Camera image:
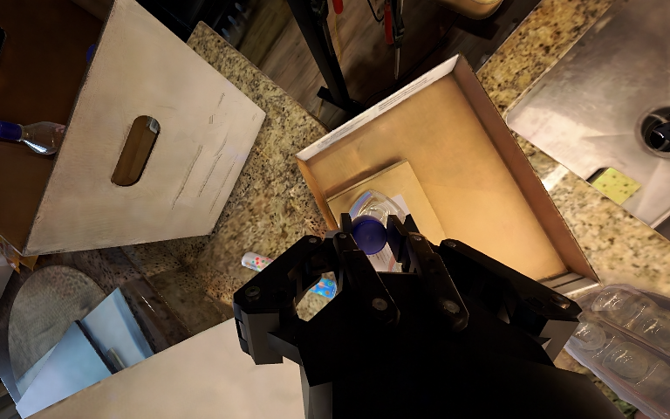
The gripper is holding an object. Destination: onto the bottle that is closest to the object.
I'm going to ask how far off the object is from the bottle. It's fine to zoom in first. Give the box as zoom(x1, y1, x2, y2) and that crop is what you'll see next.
zoom(350, 190, 450, 290)
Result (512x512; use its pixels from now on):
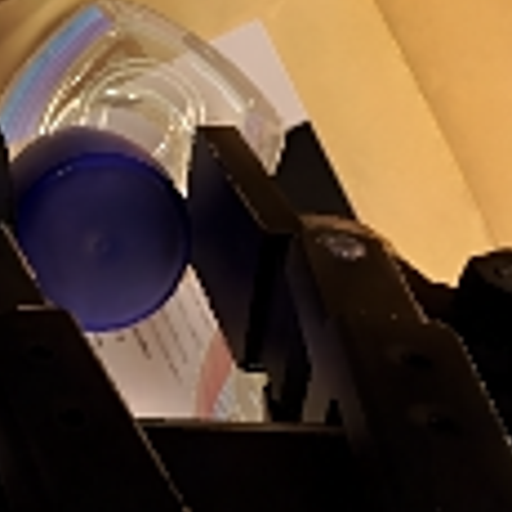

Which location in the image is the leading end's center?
[78, 209]

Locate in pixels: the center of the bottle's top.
[114, 169]

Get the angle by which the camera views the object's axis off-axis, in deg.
18

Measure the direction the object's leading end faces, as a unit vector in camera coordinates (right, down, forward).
[-0.02, -0.16, 0.99]

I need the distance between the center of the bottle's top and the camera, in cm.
20.4 cm

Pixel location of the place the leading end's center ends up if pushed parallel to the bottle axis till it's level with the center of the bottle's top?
[87, 196]

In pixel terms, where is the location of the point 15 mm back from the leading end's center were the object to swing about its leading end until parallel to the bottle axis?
[71, 221]

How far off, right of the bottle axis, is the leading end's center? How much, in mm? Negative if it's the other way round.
-5

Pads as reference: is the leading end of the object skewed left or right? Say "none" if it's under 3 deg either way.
none

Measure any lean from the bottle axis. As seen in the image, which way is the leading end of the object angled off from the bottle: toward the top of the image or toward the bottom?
top

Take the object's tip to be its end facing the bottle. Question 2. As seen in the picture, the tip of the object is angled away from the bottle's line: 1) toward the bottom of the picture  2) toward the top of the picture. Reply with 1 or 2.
2

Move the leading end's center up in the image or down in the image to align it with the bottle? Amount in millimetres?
5 mm up

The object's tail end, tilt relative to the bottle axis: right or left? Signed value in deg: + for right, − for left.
14

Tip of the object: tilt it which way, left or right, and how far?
14° to the right

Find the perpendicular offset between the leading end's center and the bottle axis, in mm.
7
